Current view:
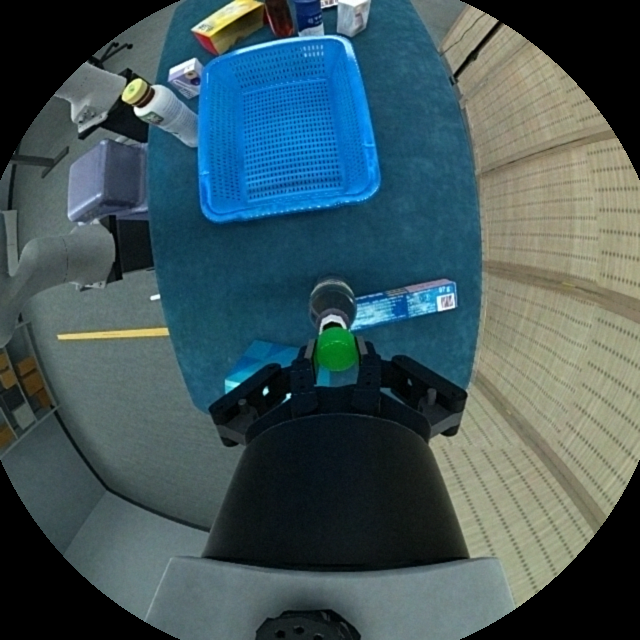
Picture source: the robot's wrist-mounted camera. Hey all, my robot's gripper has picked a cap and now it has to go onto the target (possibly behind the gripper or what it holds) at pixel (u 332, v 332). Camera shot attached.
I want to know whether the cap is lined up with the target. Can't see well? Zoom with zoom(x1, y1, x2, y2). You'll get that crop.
zoom(270, 300, 370, 400)
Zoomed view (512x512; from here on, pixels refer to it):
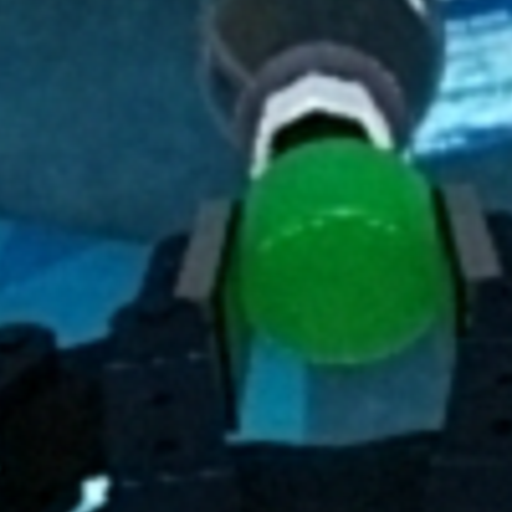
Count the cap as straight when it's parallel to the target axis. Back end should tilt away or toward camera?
toward
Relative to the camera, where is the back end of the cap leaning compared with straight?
Away from the camera
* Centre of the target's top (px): (322, 165)
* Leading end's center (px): (338, 217)
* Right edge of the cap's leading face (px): (433, 213)
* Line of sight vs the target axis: 20°
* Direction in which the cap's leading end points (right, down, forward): [0.02, -0.53, 0.84]
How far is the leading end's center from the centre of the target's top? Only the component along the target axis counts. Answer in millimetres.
Unclear from this far: probably 9 to 32 mm. A closer look would help.
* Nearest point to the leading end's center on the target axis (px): (323, 217)
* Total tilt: 15°
